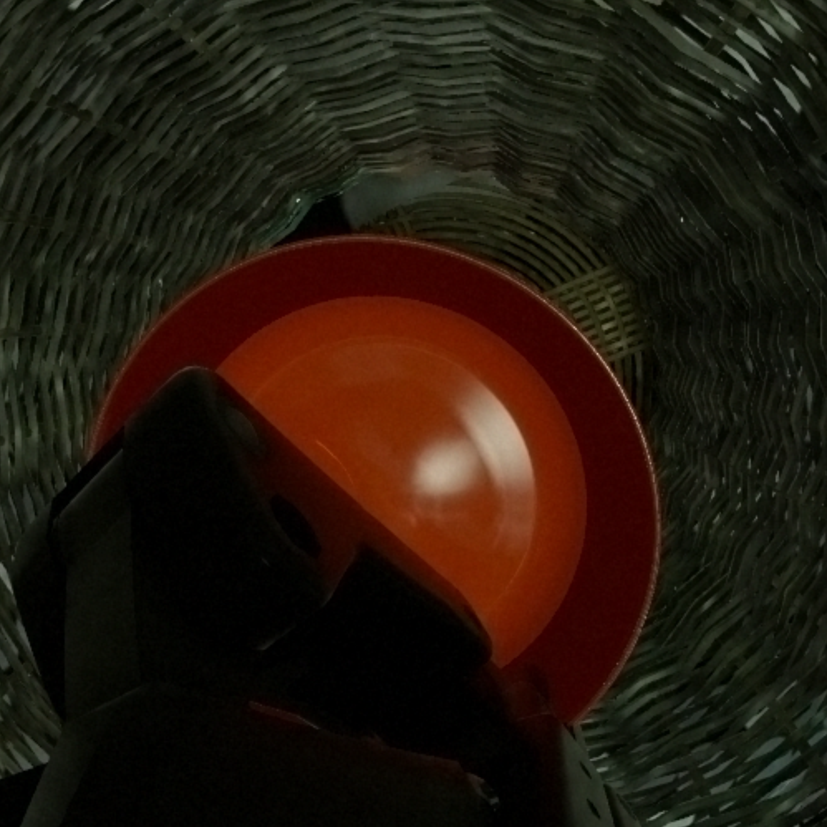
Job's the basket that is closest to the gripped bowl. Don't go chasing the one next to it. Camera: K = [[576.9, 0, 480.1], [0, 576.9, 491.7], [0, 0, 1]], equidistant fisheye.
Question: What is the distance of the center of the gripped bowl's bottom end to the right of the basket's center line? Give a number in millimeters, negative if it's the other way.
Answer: -9.8

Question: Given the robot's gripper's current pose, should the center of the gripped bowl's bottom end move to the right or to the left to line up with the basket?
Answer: right

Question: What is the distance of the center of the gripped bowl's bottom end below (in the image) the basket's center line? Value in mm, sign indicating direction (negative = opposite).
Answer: 18.7

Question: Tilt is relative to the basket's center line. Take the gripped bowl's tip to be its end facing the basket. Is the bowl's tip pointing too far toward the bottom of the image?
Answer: Yes

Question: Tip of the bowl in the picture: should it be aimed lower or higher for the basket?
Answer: higher

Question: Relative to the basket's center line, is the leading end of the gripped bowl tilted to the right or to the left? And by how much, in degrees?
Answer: 2 deg left

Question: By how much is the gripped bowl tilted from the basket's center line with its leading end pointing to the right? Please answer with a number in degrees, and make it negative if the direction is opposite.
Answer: -2

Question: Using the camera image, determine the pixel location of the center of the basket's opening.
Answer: [418, 415]

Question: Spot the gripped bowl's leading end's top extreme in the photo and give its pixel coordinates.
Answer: [371, 325]

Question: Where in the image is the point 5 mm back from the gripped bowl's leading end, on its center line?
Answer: [375, 509]

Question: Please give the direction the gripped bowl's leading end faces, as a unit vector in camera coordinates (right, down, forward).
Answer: [-0.07, -0.21, 0.98]

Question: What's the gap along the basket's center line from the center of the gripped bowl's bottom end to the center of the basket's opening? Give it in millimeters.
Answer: Can't tell exactly from nearly end-on: about 21 to 39 mm. A look from the side would help.

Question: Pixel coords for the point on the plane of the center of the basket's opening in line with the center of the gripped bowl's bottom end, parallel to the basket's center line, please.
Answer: [387, 477]
